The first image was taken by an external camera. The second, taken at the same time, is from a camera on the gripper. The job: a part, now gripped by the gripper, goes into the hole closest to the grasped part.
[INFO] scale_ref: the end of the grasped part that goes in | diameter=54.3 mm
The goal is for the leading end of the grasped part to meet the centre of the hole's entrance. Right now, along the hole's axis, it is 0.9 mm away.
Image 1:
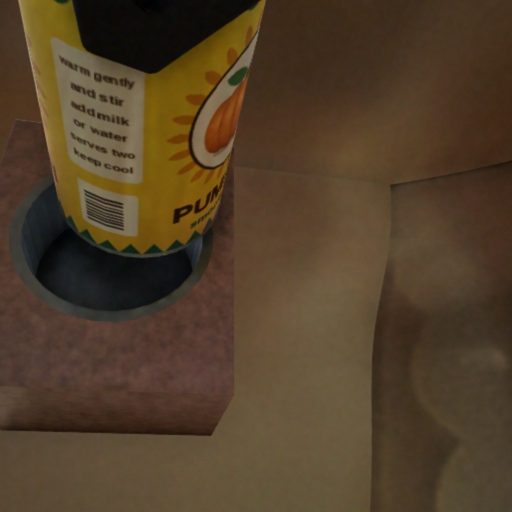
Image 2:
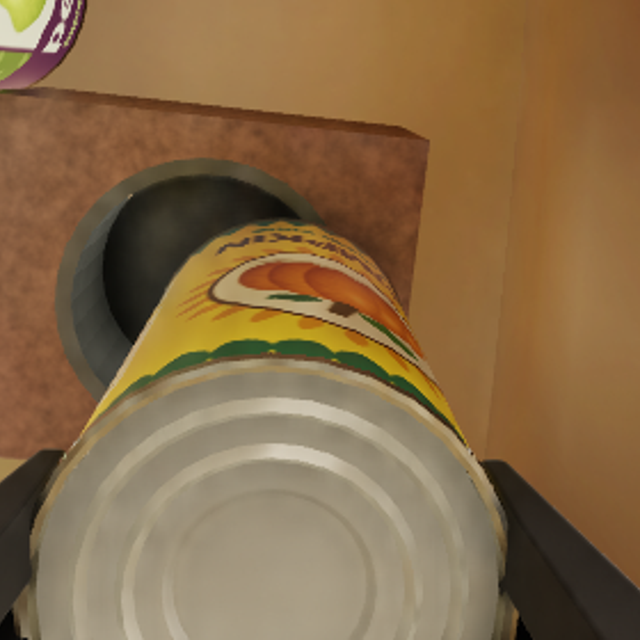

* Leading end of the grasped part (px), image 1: [141, 190]
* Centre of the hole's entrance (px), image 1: [115, 232]
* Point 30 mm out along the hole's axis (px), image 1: [113, 170]
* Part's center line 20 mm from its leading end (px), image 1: [142, 149]
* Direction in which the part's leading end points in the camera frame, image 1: [-0.20, 0.52, 0.83]
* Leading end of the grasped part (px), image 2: [280, 342]
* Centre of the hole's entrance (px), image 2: [203, 303]
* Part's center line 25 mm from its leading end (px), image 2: [278, 385]
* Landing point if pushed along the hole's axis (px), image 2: [280, 340]
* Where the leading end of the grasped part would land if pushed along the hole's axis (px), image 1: [141, 192]
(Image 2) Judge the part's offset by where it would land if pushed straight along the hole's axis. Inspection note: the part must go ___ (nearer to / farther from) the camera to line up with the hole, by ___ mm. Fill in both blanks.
Nearer to, 5.0 mm
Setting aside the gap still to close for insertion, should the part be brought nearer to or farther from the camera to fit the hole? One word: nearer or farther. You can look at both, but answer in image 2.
nearer
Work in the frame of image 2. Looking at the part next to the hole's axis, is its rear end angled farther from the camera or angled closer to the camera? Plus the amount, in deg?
0 degrees
